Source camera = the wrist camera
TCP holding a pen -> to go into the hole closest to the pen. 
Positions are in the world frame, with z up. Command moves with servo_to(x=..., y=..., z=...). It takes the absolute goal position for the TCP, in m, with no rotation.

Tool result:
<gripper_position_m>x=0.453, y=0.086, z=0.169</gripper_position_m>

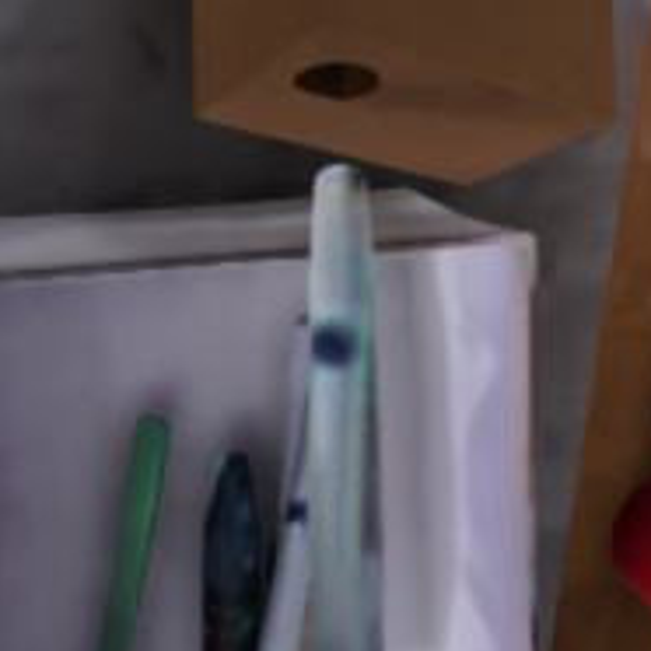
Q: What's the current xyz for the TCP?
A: x=0.453, y=0.086, z=0.169

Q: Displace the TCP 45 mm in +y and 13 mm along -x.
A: servo_to(x=0.440, y=0.131, z=0.169)
